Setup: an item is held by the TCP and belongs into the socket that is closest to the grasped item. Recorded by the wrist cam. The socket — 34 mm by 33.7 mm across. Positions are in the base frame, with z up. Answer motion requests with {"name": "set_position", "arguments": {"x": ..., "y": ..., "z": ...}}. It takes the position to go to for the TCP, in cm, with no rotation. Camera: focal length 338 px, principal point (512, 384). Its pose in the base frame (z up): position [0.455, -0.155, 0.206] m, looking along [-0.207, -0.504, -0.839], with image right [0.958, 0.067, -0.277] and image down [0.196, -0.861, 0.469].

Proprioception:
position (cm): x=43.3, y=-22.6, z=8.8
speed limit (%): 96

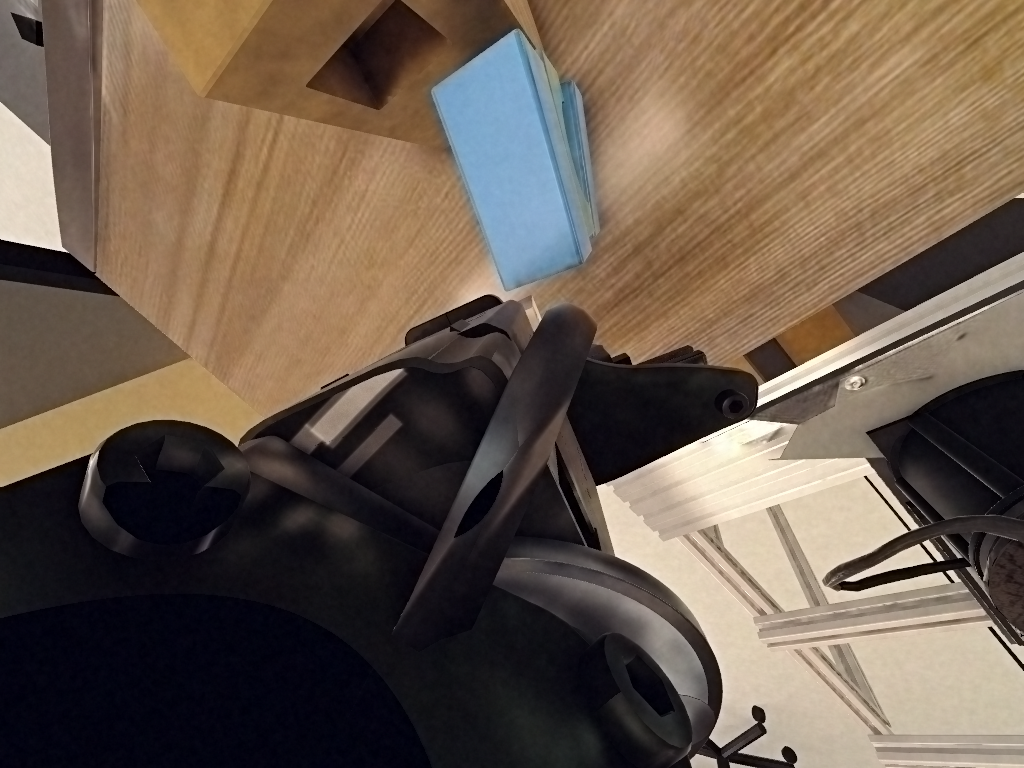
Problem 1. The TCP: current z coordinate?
8.8

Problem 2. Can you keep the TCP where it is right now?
{"name": "set_position", "arguments": {"x": 43.3, "y": -22.6, "z": 8.8}}
